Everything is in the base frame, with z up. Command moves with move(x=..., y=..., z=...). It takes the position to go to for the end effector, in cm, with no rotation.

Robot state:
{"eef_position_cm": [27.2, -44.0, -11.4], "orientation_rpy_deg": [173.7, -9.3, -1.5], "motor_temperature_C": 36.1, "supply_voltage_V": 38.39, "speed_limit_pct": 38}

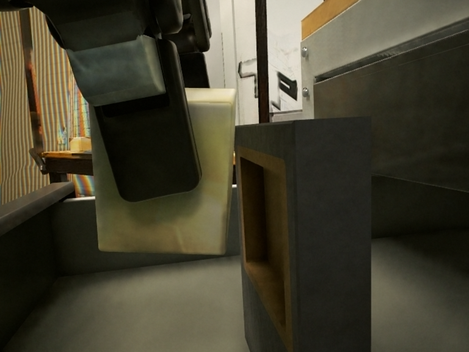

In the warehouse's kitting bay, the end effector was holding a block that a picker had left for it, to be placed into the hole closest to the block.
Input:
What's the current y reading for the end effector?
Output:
-44.0 cm
